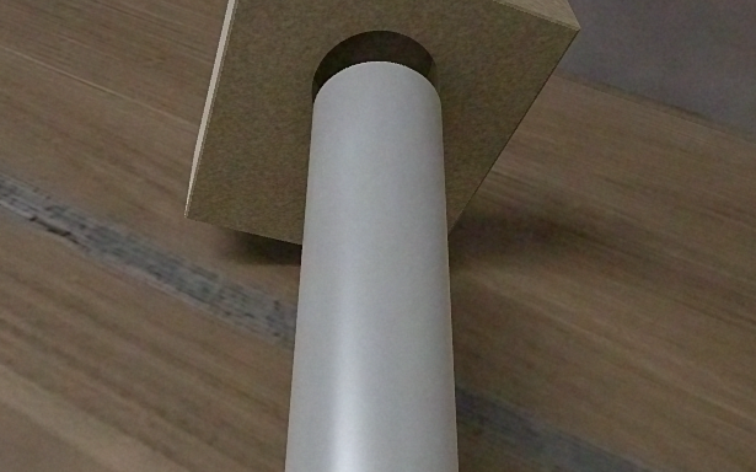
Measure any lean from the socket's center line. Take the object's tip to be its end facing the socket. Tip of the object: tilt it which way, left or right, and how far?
5° to the left
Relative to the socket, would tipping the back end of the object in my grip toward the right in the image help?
Yes
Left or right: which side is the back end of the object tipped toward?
Left
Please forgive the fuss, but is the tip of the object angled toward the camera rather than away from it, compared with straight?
Yes
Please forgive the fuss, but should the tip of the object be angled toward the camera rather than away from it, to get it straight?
No
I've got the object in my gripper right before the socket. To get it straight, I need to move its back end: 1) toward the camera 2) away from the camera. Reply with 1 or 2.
1
